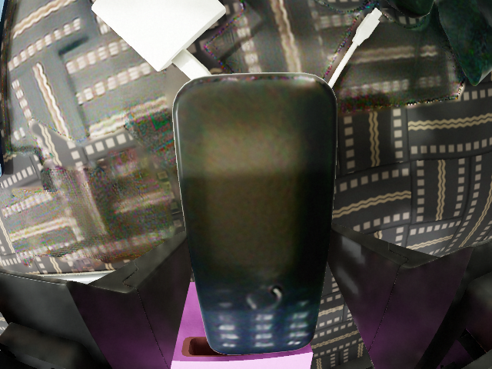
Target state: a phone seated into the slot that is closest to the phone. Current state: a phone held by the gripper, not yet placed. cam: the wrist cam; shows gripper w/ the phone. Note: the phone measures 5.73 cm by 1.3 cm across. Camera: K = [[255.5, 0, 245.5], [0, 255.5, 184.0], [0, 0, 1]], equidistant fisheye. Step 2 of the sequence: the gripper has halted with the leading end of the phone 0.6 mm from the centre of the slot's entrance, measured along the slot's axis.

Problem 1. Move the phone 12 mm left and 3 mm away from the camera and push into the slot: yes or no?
No. Swing the phone's back end 2 degrees away from the camera, pivoting on its leading end. Then make that move, and push it straight in.
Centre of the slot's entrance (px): (238, 345)
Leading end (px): (261, 346)
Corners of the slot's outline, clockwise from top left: (190, 337), (287, 332), (291, 349), (187, 355)
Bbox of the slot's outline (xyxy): [187, 332, 291, 355]
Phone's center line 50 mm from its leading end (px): (260, 282)
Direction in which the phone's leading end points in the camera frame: [0.04, 0.95, 0.31]
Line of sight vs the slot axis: 38 degrees
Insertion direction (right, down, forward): [0.06, 0.96, 0.27]
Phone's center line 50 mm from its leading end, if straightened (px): (258, 280)
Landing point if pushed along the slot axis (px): (261, 347)
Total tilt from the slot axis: 2 degrees
